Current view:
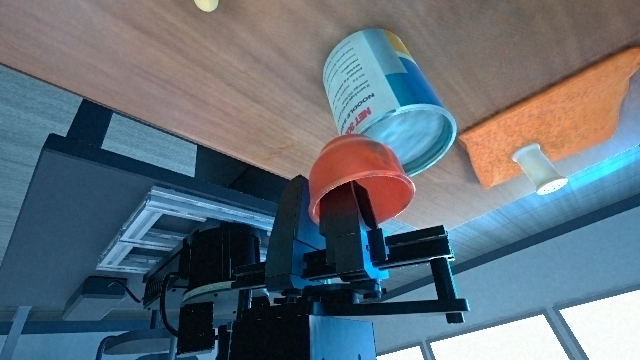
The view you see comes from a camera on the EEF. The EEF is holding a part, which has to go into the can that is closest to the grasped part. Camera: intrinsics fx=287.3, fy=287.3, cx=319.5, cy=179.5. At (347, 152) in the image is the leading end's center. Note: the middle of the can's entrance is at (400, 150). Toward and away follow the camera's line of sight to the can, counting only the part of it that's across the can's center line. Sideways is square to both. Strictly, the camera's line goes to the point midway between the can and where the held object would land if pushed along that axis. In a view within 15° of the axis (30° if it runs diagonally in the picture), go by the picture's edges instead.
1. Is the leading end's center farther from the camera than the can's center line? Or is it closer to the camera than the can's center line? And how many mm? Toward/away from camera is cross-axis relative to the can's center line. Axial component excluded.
closer, 28.4 mm
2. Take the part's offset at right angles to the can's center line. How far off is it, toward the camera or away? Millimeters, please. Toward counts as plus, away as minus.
+28.4 mm
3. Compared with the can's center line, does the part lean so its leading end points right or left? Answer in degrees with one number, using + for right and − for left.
1
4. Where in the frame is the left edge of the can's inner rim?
(352, 169)
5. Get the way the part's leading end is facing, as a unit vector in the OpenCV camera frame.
[-0.16, -0.80, 0.58]
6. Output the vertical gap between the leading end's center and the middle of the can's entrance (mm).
9.0 mm
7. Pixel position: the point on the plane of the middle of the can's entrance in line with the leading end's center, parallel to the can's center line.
(343, 139)
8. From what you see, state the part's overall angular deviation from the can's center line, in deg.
1°
